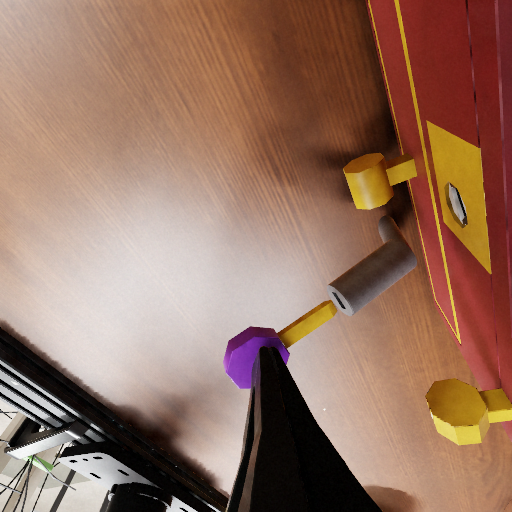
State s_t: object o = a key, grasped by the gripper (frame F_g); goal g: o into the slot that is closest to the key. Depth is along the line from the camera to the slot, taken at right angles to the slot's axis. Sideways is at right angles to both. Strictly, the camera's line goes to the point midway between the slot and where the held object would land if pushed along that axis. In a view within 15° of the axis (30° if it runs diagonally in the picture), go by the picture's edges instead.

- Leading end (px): (334, 305)
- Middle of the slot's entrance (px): (339, 300)
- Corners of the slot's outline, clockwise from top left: (331, 292), (335, 292), (346, 309), (342, 308)
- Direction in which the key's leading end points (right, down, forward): [0.84, -0.55, 0.05]
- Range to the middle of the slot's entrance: 14.3 cm
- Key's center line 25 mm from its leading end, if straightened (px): (288, 339)
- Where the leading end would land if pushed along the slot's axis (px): (342, 298)

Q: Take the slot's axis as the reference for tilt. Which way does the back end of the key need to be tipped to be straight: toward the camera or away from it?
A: The back end needs to be tipped toward the camera.

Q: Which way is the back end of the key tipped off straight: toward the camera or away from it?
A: The back end is tipped away from the camera.

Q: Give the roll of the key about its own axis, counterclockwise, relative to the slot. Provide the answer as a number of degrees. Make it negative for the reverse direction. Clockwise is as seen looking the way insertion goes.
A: -21

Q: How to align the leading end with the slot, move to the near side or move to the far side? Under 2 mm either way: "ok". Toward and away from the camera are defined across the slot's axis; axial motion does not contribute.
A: Far side

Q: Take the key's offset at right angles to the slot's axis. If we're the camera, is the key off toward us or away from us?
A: toward us

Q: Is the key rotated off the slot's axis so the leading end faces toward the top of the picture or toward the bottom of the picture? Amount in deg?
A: 3° down

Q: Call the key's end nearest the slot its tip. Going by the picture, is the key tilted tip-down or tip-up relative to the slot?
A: tip-down
